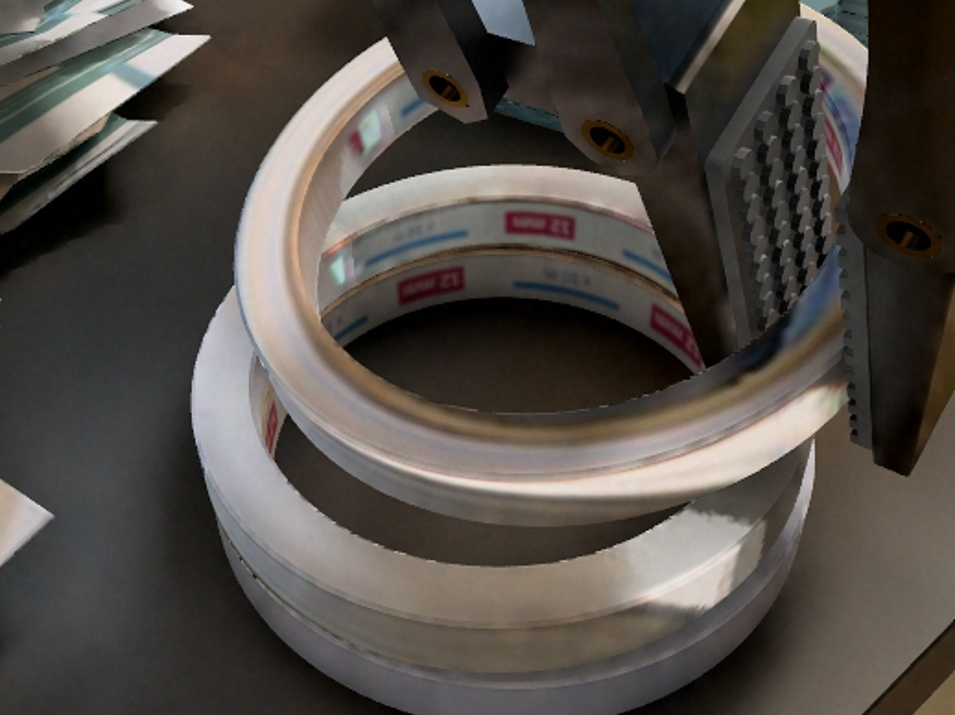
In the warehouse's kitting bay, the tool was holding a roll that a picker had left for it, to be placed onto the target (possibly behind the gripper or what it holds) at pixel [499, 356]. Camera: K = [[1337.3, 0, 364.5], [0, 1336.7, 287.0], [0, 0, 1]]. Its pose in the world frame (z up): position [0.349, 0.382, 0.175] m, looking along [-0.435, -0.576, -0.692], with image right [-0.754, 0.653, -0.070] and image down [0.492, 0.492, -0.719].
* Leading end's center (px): (570, 240)
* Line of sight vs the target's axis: 43 deg
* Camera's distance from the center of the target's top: 20.6 cm
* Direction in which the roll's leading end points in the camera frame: [0.24, 0.63, 0.74]
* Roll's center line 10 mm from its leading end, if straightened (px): (573, 186)
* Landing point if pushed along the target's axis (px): (565, 332)

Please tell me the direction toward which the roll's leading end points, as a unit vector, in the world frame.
[-0.19, 0.04, -0.98]

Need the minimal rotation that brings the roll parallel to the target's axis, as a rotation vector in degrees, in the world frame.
[-2, -11, 0]

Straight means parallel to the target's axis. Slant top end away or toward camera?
away

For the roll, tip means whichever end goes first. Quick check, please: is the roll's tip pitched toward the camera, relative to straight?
No

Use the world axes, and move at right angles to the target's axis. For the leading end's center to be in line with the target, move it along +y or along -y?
-y

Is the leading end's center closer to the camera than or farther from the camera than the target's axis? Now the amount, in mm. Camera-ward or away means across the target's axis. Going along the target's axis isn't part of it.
Farther, 5.6 mm

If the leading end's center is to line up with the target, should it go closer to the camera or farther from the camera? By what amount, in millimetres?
Closer, 5.6 mm

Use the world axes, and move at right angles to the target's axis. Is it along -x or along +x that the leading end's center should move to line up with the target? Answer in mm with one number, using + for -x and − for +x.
-10.9

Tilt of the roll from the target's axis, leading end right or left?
Right

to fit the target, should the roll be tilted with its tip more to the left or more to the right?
left
